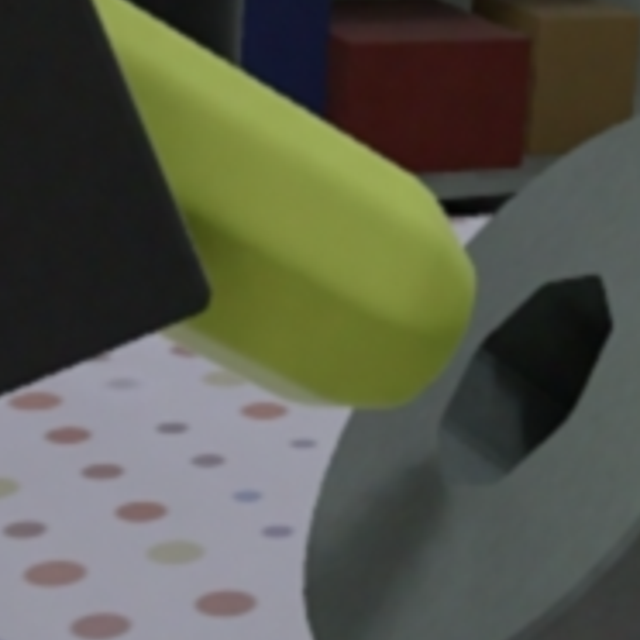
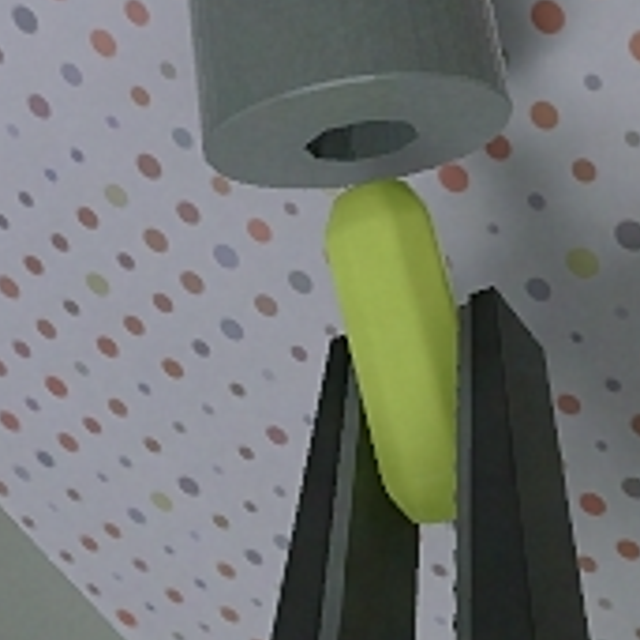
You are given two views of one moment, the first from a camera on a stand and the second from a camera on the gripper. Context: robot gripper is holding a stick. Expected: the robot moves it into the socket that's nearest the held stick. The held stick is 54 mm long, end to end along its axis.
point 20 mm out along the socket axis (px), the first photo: (323, 232)
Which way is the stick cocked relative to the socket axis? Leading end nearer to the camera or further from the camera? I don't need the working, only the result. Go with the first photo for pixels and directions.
further
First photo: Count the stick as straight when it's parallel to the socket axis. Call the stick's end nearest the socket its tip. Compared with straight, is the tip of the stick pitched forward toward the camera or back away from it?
The tip is pitched back away from the camera.
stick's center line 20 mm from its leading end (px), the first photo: (209, 210)
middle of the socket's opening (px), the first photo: (521, 379)
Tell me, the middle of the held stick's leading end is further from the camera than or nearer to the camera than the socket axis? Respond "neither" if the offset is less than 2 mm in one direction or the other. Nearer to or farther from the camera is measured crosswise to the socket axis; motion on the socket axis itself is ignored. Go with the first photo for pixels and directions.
neither
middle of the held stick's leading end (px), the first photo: (429, 334)
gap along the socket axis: 7.9 mm
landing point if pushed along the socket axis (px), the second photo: (362, 145)
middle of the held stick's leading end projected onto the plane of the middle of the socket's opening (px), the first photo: (505, 390)
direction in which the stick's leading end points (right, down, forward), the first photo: [0.77, 0.46, 0.44]
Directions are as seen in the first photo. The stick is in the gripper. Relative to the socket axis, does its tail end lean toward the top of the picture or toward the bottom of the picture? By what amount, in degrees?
down, 6°
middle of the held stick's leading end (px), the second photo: (369, 188)
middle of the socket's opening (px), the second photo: (362, 141)
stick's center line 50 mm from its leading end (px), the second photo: (448, 490)
